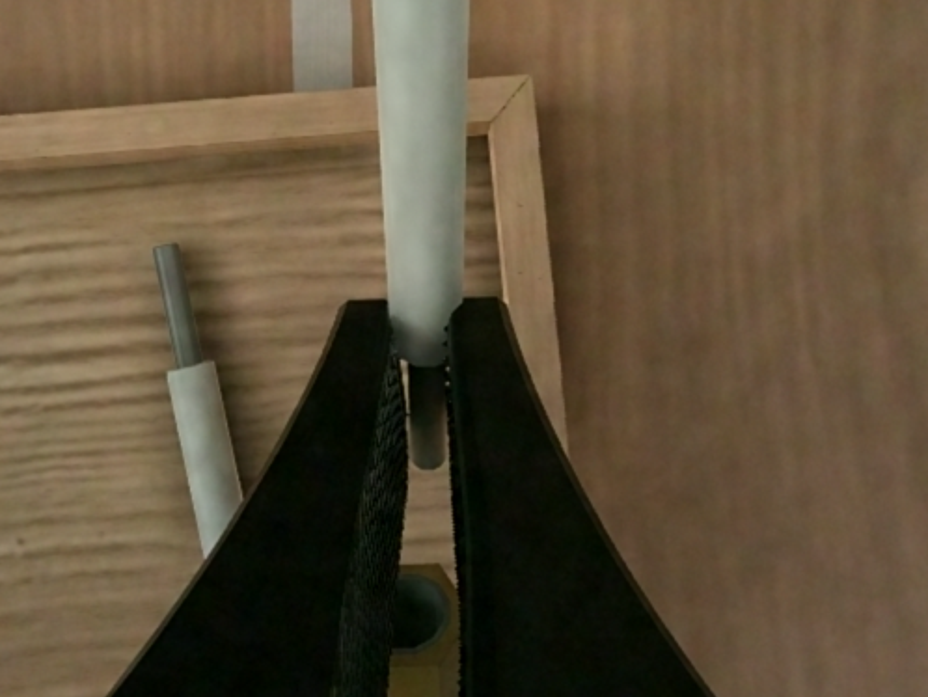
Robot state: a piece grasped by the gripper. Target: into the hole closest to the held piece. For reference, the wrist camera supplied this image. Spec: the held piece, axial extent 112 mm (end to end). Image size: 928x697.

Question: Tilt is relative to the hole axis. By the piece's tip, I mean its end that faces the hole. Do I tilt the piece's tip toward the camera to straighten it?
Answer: Yes.
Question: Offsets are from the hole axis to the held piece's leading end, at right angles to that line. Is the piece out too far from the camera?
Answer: Yes
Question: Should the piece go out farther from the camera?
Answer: No
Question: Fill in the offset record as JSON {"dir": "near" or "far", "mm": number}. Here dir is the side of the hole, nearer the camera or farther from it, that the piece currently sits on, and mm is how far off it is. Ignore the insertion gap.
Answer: {"dir": "far", "mm": 9.6}
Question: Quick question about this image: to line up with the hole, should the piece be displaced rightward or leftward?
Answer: It should be displaced leftward.
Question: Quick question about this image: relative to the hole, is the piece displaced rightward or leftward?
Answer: It's displaced rightward.
